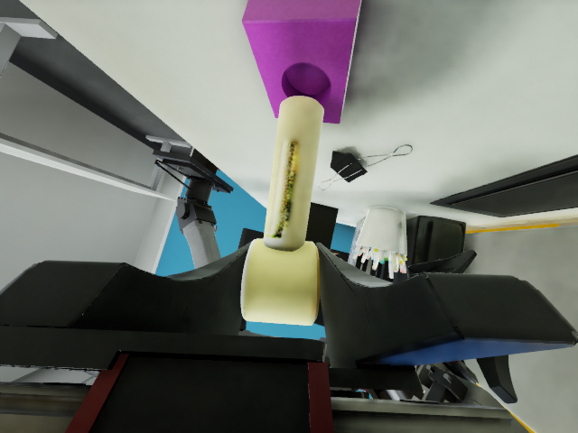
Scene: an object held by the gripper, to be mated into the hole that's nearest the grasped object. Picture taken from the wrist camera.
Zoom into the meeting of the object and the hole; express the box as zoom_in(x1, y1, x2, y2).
zoom_in(170, 0, 460, 290)
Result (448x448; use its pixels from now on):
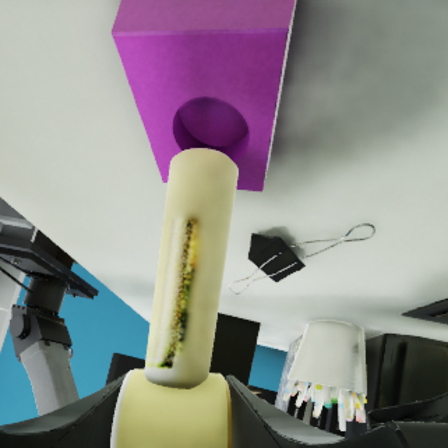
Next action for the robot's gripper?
Swing the object's rear end 9° left and 12° closer to the camera, pivoting on its leading end. Shift the object 3 mm closer to the camera. Then slide it straight in.
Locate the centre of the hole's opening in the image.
(210, 136)
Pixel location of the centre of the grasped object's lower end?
(203, 164)
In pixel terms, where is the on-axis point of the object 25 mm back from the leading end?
(198, 221)
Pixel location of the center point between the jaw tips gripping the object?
(178, 371)
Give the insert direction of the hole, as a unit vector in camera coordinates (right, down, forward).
[0.23, -0.96, 0.13]
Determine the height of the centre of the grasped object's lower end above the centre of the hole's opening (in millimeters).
12
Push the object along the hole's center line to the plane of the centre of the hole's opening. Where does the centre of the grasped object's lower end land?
(209, 141)
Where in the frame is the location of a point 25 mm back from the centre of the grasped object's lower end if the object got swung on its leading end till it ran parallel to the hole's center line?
(190, 214)
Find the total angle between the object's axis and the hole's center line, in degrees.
16
